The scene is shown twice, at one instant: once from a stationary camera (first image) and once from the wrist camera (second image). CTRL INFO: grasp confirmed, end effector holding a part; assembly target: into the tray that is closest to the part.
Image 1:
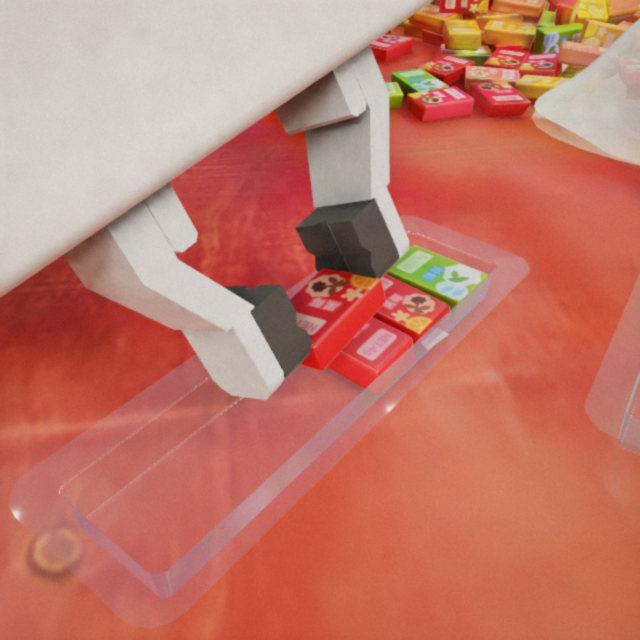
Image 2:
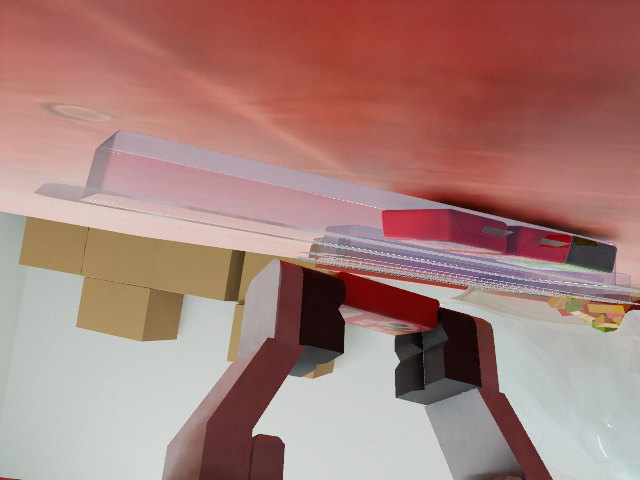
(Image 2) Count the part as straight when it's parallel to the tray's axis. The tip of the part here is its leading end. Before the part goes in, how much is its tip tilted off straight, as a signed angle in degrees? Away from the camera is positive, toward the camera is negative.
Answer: +15.0°
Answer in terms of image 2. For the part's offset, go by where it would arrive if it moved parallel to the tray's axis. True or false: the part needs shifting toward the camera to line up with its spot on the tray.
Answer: True
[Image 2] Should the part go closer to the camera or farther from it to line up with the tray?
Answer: Closer
